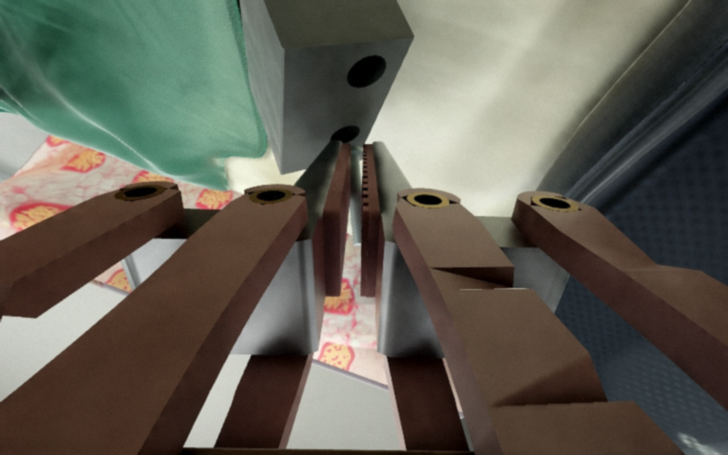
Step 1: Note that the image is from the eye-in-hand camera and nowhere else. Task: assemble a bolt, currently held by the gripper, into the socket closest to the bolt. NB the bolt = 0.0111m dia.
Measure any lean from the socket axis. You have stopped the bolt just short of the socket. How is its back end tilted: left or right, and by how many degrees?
Left, 15°

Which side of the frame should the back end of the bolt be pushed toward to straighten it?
Right

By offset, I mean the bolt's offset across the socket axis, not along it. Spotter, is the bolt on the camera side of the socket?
No

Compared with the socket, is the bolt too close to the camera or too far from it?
Too far
